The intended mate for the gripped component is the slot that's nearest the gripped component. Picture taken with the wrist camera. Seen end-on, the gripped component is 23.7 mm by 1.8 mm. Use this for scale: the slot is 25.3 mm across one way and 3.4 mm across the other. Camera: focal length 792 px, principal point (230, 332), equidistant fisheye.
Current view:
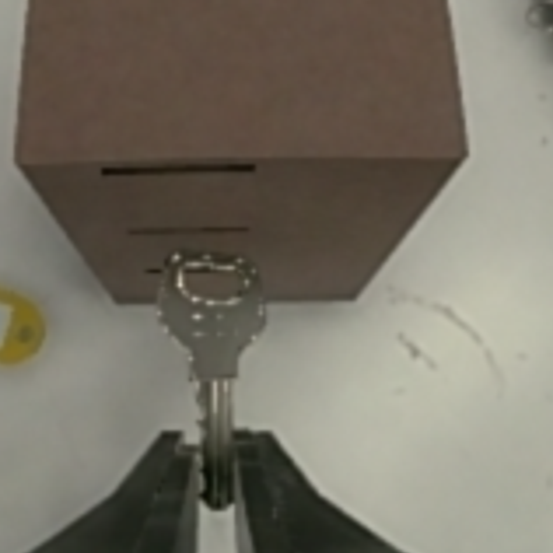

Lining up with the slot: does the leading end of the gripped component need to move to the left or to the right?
left
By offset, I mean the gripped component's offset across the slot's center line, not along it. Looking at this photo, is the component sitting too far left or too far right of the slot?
It's sitting too far right.
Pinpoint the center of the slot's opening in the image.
(187, 230)
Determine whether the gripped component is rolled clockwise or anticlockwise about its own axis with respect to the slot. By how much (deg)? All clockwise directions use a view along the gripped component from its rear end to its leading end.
clockwise, 27°
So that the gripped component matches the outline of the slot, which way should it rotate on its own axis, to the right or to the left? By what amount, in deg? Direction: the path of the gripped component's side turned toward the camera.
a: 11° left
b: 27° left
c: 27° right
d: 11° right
b
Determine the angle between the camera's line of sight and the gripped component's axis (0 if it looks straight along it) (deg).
76°
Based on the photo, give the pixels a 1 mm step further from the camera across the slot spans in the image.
1.4
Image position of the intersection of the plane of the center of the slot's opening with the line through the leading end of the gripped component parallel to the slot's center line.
(212, 229)
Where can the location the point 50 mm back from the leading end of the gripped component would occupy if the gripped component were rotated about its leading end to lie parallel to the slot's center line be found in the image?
(216, 505)
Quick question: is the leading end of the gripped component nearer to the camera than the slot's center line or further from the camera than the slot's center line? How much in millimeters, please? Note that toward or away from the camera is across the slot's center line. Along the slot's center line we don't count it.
Can't tell exactly from this view: probably between 7.0 mm nearer and 4.0 mm further. A closer look or another angle would help.
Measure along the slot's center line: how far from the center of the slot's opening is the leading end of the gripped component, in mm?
5.1 mm
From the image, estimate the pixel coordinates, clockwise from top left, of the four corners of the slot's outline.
(124, 229), (249, 227), (249, 231), (126, 234)
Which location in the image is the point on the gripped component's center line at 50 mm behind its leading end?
(215, 505)
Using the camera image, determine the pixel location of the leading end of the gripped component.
(212, 253)
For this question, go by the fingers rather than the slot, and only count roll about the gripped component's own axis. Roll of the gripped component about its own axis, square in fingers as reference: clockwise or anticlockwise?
clockwise
